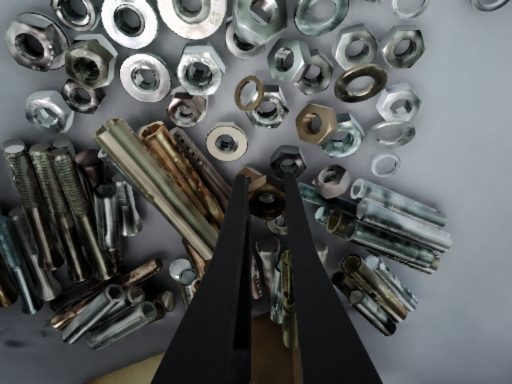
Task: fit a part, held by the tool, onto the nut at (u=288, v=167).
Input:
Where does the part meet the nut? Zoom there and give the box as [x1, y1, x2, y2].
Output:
[180, 100, 320, 240]
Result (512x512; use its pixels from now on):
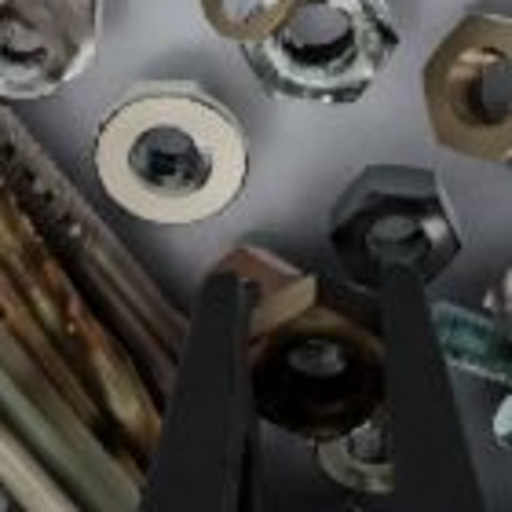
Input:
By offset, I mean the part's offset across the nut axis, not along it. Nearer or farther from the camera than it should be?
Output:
farther
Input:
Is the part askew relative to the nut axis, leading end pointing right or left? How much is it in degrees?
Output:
0 degrees
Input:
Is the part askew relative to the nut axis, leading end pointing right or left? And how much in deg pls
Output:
0 degrees
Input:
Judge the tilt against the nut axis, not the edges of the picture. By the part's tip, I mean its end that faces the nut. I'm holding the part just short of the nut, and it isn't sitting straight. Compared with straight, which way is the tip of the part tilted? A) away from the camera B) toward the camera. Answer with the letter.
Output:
A
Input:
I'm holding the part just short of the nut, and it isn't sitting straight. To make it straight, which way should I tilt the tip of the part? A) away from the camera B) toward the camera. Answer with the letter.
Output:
B
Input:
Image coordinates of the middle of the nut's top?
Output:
(396, 245)
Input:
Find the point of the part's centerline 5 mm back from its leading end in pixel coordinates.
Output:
(319, 366)
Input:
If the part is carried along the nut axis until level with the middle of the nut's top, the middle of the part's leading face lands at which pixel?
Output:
(319, 290)
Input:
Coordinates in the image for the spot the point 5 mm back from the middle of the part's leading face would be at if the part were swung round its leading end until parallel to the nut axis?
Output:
(320, 372)
